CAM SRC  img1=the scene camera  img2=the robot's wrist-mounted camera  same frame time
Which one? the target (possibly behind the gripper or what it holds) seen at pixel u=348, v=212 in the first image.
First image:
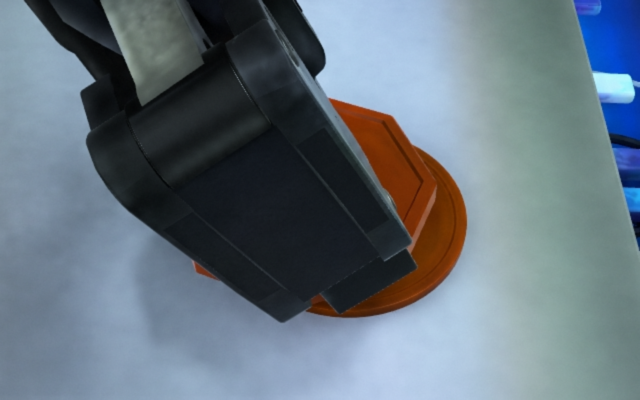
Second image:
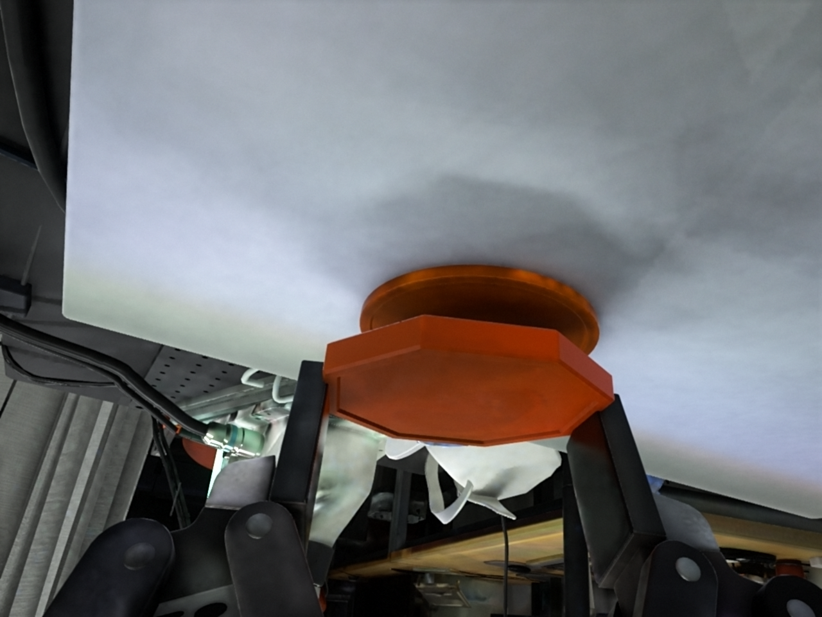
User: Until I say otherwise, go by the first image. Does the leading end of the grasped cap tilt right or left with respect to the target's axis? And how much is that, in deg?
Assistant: right, 1°

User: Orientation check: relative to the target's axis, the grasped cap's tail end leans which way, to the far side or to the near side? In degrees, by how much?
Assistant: far side, 1°

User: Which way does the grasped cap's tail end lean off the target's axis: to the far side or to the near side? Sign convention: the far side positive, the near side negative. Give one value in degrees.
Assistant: 1

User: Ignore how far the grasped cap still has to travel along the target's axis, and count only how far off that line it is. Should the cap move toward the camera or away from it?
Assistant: away

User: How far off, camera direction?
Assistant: 11.8 mm too close to the camera.

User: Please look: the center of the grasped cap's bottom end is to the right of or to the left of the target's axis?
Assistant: left

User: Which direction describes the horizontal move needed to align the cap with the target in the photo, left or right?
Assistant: Right

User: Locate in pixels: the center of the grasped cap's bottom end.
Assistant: [300, 198]

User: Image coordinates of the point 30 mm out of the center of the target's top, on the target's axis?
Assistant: [350, 136]

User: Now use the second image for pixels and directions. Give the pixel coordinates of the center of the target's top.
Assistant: [476, 338]

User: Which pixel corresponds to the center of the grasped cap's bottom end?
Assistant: [460, 379]

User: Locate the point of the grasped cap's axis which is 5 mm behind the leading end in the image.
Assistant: [459, 398]

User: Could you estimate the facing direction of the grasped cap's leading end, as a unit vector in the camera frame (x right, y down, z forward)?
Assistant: [0.08, -0.88, 0.48]

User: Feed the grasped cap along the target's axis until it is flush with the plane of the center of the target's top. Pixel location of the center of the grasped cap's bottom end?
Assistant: [464, 308]

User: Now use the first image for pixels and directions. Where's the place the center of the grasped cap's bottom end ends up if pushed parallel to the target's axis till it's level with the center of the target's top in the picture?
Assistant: [302, 245]
